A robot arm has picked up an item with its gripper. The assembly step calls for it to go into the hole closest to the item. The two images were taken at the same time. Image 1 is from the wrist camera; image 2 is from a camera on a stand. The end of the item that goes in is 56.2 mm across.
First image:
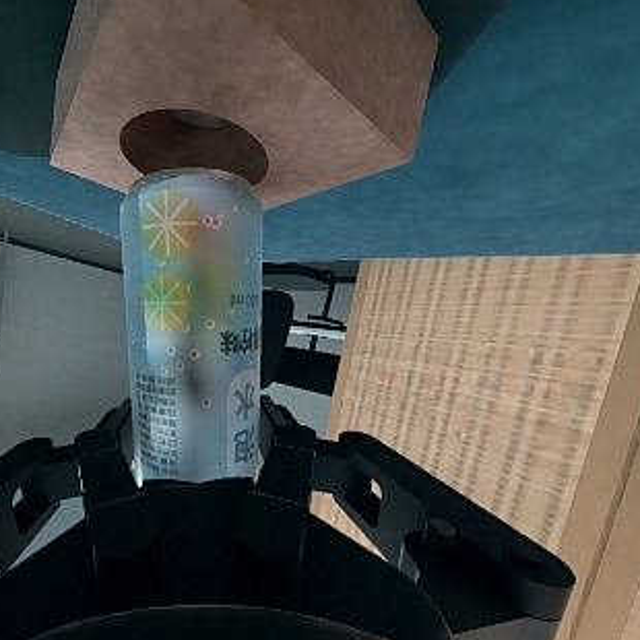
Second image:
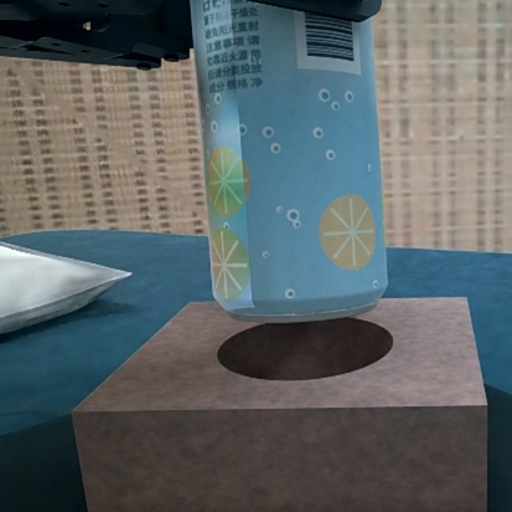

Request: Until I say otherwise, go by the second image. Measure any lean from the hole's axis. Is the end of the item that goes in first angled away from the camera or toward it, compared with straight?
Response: toward
